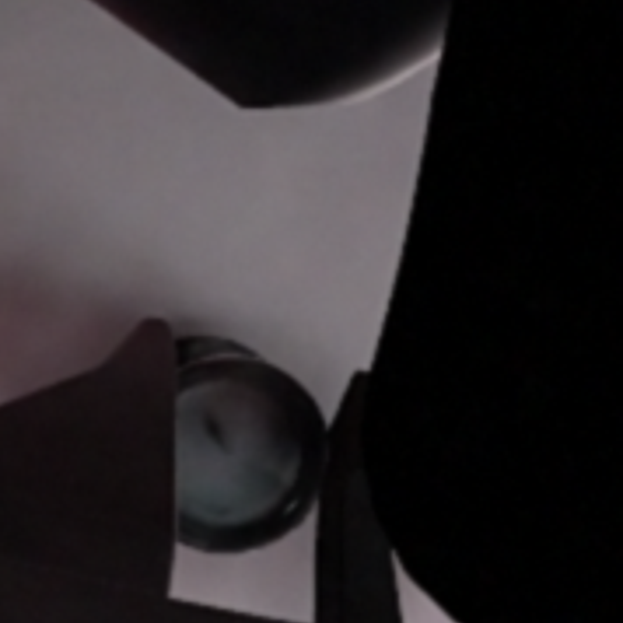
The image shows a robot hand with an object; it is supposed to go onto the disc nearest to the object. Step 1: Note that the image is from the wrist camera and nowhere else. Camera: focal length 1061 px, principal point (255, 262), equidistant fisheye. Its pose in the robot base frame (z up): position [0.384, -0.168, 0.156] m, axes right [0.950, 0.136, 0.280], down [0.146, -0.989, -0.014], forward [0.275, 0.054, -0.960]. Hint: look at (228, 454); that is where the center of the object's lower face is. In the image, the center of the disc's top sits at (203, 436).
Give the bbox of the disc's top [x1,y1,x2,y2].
[106, 338, 297, 533]
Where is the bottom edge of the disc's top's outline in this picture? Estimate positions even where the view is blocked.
(204, 533)
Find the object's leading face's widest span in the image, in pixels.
199 px
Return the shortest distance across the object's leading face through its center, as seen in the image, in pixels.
193 px
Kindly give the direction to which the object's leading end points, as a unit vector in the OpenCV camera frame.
[-0.16, -0.01, 0.99]
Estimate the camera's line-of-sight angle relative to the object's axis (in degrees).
13°
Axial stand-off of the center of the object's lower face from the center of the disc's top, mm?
15.6 mm
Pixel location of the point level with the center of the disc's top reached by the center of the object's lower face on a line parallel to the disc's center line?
(201, 437)
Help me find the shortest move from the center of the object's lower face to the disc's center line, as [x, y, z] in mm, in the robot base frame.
[0.3, 0.1, 0.0]
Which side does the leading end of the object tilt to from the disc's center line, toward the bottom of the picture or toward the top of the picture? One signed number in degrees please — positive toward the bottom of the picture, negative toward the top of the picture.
-2
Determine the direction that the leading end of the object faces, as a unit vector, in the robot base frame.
[0.12, 0.05, -0.99]
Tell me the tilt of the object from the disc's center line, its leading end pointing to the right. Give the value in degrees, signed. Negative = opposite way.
7
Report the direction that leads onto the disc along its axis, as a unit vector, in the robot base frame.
[0.00, 0.00, -1.00]
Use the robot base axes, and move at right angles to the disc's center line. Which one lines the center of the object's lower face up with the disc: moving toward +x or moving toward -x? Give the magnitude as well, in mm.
+x, 0.3 mm
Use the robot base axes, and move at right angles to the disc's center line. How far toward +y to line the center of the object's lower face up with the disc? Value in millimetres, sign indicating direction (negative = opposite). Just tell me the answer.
0.1
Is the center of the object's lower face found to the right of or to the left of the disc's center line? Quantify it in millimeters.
Left, 0.3 mm
